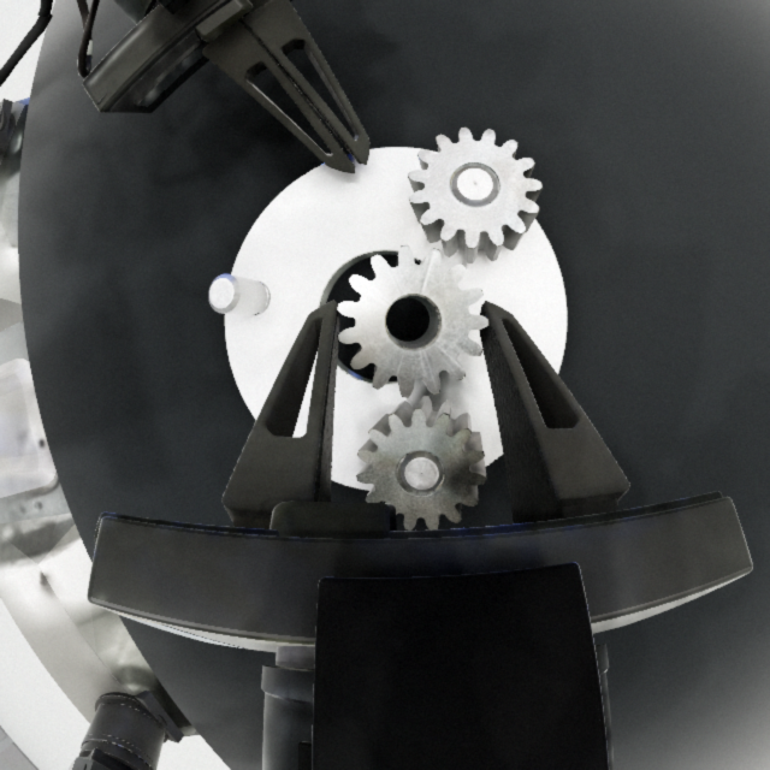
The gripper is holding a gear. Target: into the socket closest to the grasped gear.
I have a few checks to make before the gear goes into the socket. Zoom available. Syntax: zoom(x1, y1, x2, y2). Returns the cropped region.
zoom(260, 140, 610, 490)
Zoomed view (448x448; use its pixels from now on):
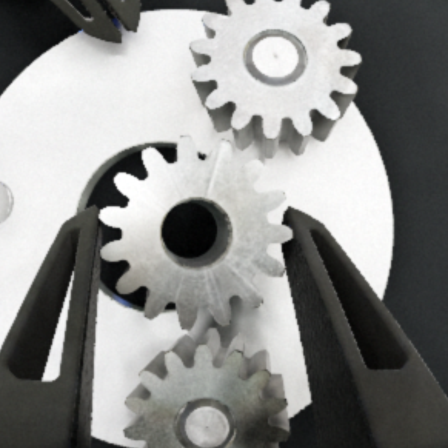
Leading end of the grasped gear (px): x=189, y=230
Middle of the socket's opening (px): x=155, y=226
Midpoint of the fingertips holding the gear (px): x=192, y=216
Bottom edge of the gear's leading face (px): x=188, y=309
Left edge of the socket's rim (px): x=73, y=228
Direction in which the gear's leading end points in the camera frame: [0.00, -0.19, 0.98]
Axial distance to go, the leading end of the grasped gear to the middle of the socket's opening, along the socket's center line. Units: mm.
Hard to tell when looking along the axis: roughly 0 to 15 mm. A look from the side would help.
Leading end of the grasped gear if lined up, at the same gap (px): x=147, y=224
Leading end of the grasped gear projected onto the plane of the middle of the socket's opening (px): x=194, y=231
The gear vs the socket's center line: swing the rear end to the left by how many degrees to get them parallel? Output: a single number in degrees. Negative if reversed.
+11
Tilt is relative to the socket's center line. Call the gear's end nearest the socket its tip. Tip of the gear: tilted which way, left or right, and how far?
11° to the left
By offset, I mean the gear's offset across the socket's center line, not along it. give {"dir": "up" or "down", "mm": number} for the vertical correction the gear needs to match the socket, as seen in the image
{"dir": "up", "mm": 1.5}
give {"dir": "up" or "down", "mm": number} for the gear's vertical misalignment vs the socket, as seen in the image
{"dir": "down", "mm": 1.5}
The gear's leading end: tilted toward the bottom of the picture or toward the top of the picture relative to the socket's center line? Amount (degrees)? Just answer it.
4° up
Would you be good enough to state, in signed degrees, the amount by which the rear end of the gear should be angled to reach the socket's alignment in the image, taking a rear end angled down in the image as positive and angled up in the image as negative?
-4°
